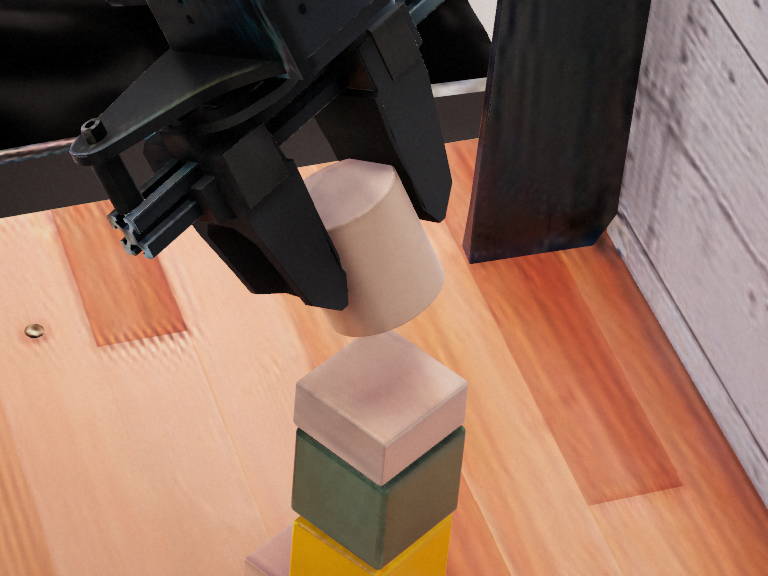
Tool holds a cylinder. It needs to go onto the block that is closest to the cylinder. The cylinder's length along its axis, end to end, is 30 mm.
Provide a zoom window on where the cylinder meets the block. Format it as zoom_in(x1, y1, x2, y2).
zoom_in(150, 130, 560, 540)
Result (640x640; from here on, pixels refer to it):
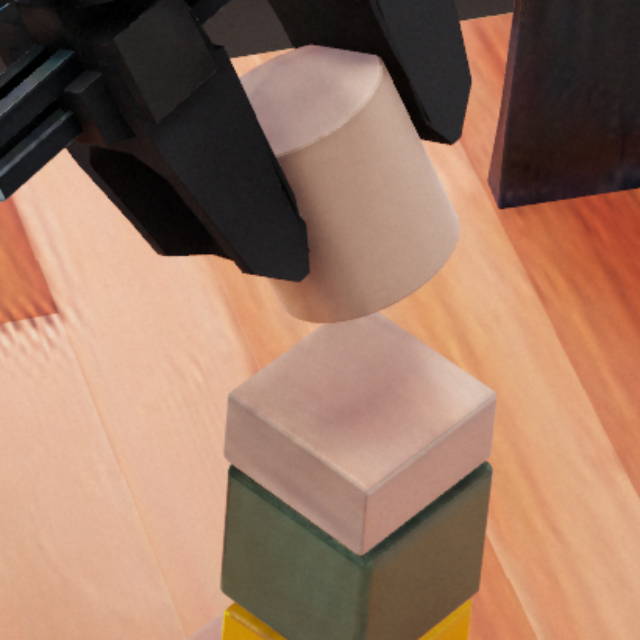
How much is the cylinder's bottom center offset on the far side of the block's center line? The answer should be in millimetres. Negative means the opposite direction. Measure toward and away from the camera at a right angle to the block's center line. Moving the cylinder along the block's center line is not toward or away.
0
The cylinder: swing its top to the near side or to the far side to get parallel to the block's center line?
Near side
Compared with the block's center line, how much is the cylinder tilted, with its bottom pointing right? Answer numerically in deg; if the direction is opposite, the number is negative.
27
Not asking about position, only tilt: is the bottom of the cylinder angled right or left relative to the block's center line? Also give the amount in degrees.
27 degrees right
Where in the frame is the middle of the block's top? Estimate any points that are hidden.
[362, 391]
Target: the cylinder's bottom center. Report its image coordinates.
[369, 262]
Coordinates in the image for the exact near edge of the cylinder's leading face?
[357, 320]
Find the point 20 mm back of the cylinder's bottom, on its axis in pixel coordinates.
[316, 154]
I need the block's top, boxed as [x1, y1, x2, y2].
[223, 294, 500, 492]
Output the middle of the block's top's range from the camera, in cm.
63.0 cm
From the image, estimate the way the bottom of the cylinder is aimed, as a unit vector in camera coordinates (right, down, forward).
[0.38, 0.78, 0.50]
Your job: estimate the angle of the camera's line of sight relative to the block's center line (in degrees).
45
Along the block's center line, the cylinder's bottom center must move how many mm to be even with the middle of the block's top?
27 mm
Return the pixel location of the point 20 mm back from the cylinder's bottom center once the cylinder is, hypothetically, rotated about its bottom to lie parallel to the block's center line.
[377, 161]
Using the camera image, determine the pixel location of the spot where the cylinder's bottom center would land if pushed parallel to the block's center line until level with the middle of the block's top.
[358, 390]
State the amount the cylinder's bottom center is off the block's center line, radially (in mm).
1
